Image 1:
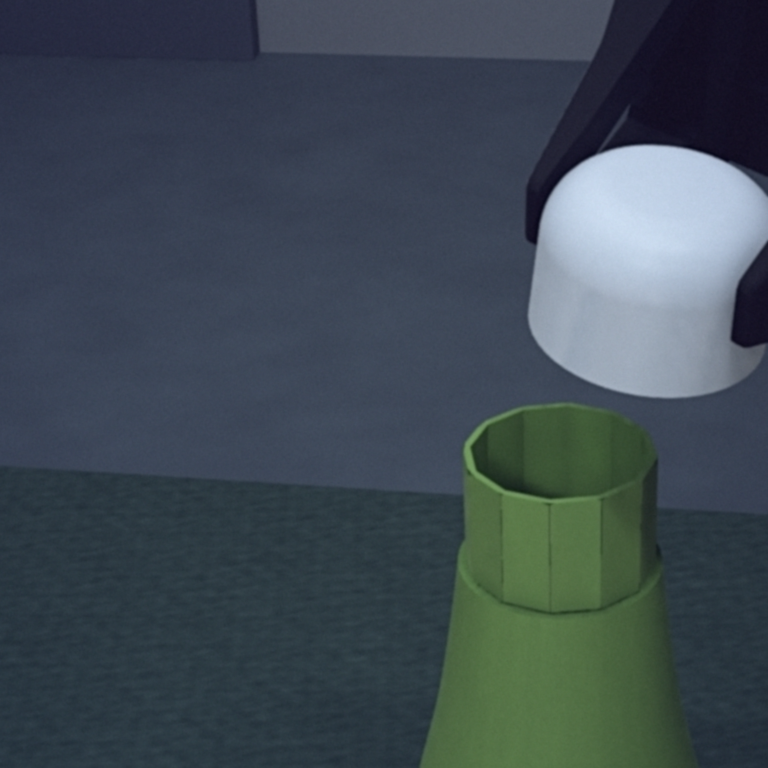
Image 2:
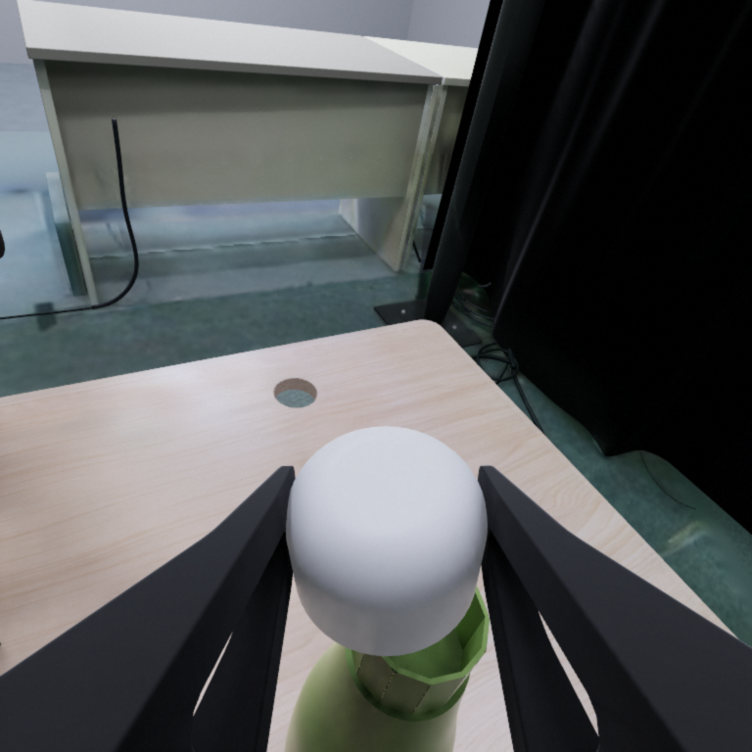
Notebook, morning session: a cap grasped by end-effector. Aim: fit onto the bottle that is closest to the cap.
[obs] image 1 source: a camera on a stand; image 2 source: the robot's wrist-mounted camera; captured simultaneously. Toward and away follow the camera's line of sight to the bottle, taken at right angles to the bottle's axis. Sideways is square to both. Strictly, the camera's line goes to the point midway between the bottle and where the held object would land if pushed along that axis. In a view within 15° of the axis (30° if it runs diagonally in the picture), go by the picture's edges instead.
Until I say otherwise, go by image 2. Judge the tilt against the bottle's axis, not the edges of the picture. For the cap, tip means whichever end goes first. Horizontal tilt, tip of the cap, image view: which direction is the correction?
Left

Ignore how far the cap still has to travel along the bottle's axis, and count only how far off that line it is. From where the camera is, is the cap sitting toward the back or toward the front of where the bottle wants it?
front

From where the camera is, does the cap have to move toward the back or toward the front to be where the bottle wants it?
back

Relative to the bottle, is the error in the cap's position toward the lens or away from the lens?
Toward the lens

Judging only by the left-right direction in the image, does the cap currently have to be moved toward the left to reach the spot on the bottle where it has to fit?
No

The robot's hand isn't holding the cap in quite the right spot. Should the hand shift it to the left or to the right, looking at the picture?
It should shift it to the right.

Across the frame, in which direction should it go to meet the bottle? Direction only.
right
